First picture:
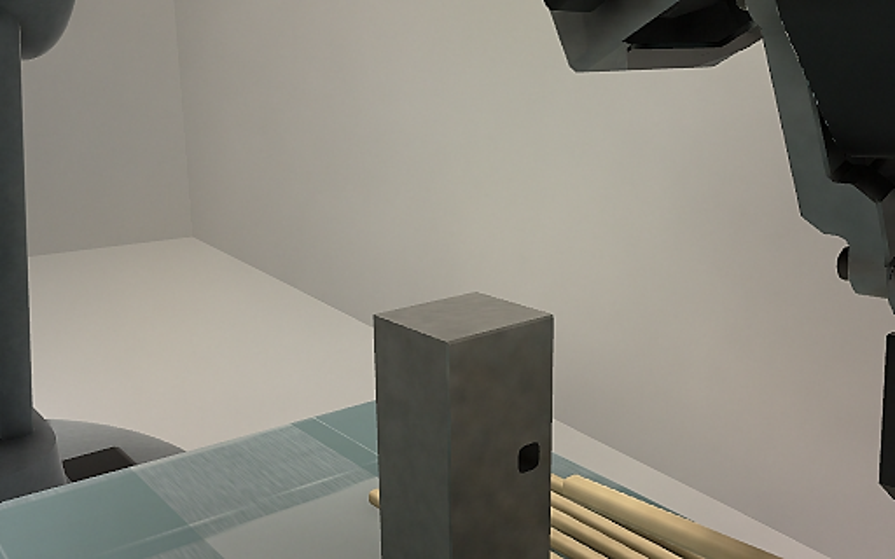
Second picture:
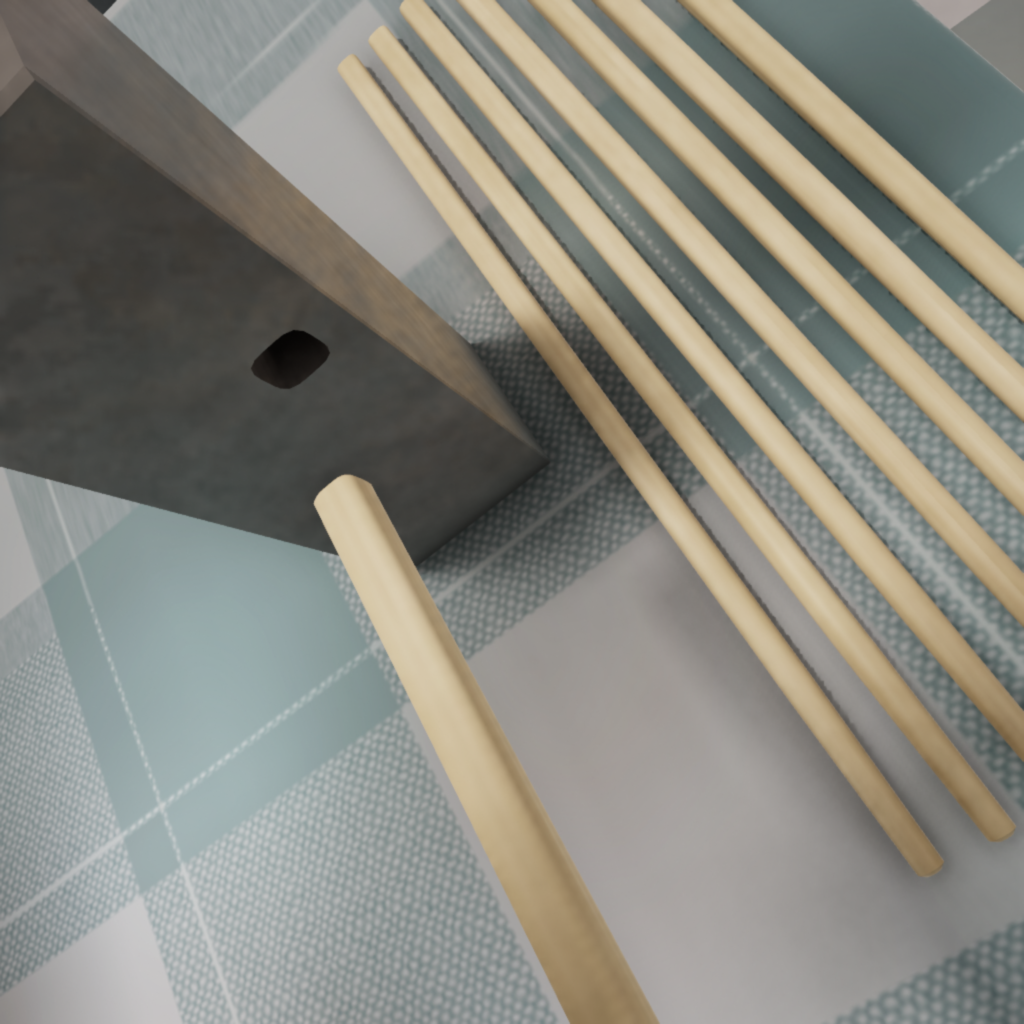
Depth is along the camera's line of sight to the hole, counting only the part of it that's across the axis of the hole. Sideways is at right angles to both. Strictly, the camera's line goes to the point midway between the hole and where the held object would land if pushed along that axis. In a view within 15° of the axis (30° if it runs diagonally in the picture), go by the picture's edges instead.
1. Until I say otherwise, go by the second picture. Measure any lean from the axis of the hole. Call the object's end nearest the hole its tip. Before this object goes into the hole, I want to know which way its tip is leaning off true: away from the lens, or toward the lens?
Away from the lens
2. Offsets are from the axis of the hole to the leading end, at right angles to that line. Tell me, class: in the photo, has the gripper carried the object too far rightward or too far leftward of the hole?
It has carried it too far leftward.
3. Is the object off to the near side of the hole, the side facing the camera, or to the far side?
far
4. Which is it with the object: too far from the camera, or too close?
Too far from the camera, 1.6 mm.
